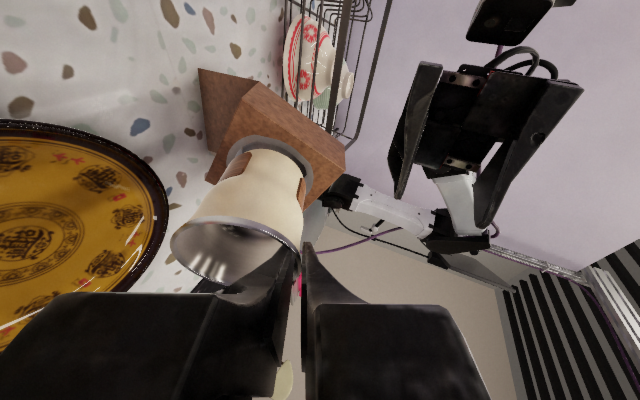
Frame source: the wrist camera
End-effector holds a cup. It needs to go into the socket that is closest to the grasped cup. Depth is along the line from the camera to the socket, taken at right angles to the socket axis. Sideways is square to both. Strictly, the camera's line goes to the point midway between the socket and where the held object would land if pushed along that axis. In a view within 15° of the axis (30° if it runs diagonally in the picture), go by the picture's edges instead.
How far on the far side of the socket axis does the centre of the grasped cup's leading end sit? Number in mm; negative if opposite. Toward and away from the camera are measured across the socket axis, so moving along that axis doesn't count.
-4.1
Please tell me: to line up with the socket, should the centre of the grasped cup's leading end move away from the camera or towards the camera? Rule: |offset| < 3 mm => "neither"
Away
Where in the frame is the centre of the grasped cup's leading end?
(269, 179)
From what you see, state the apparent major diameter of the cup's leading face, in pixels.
73 px
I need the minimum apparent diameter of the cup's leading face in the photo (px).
54 px
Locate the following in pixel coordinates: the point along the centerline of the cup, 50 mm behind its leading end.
(253, 221)
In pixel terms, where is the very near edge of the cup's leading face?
(280, 152)
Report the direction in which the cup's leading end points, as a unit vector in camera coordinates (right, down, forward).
[0.05, -0.68, 0.73]
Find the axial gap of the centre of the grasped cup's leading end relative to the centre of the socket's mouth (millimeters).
11.7 mm
